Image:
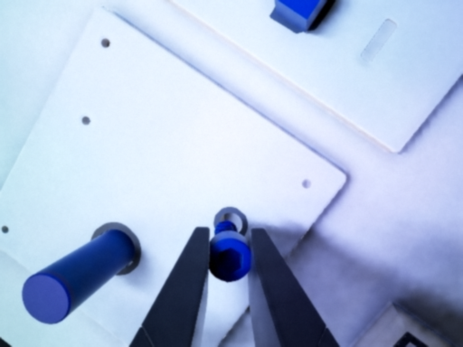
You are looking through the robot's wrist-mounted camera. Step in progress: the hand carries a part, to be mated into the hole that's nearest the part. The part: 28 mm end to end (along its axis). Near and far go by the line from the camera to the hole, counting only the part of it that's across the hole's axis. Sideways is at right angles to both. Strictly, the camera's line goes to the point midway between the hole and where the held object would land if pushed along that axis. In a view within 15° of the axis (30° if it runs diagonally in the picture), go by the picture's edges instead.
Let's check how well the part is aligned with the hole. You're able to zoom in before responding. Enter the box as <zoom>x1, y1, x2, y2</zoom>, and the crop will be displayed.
<zoom>170, 180, 270, 280</zoom>
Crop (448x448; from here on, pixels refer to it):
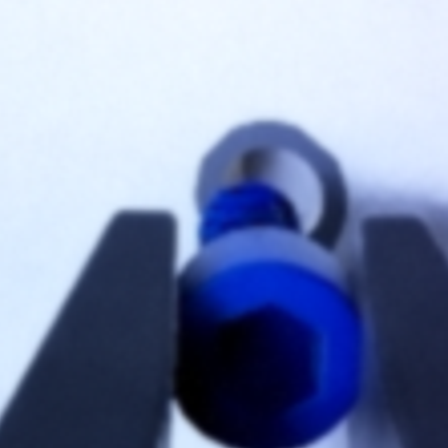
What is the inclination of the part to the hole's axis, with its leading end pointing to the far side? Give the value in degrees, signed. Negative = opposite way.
8
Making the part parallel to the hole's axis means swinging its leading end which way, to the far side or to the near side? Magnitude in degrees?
8° to the near side
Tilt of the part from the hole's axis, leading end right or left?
Left
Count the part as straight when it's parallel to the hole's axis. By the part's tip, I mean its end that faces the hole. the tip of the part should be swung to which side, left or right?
right
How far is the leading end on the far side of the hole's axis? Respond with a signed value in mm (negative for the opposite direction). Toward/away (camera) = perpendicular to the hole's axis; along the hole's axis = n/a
0.4
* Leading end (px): (249, 230)
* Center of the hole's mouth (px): (270, 197)
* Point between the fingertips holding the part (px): (246, 259)
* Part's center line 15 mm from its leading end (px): (257, 291)
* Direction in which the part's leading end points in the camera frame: [-0.05, -0.12, 0.99]
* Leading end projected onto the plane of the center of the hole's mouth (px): (267, 201)
